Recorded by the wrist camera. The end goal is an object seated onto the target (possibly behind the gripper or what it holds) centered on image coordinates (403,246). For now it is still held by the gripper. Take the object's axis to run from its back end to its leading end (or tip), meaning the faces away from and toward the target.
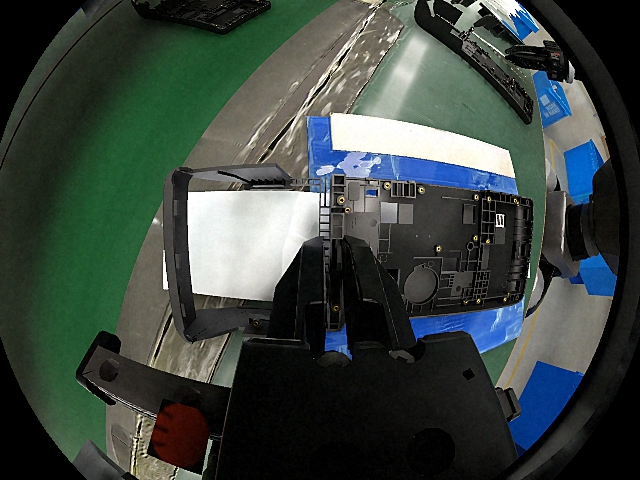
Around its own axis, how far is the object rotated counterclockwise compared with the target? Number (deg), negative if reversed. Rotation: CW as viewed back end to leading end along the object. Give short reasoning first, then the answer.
Across its leading end, its midline runs from [403, 310] to [411, 183]
Matched to the target, that would run from [403, 310] to [411, 183]
So it's rolled about 0°
=> 0

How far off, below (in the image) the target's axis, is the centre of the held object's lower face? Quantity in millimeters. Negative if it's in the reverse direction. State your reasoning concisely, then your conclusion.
Leading end at [409, 249], target at [403, 246]
Gap along the axis ≈ 19.3 mm
Pushed straight on, it lands at [395, 250]
Its miss has a component of 3.2 px toward the bottom of the picture
Scale that way ≈ 1.53 px/mm
Offset = 3.2 / 1.53 = 2.1 mm
=> 2.1

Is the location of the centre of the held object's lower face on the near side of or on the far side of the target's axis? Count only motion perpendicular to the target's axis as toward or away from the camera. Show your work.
Leading end at [409, 249], target at [403, 246]
Gap along the axis ≈ 19.3 mm
Pushed straight on, it lands at [395, 250]
Its miss has a component of 8.6 px to the near side
Scale that way ≈ 1.34 px/mm
Offset = 8.6 / 1.34 = 6.4 mm
=> Near side

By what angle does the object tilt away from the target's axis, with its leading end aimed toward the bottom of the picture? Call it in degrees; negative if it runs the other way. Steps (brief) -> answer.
Leading end at [409, 249]
30 mm back along its center line: [433, 259]
If it were straight, that would be at [440, 245]
The difference has a component of 12.3 px toward the bottom of the picture
At about 2.21 px/mm, that's 12.3 / 2.21 = 5.6 mm
Its back end leans asin(5.6 / 30) = 11° that way, so its leading end points toward the top of the picture
=> -11

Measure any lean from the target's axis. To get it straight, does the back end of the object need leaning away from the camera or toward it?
Away from the camera

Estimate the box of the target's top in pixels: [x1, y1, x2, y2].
[163, 192, 530, 296]

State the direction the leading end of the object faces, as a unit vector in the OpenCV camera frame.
[0.00, -0.11, 0.99]

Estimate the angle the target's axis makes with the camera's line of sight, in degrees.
28
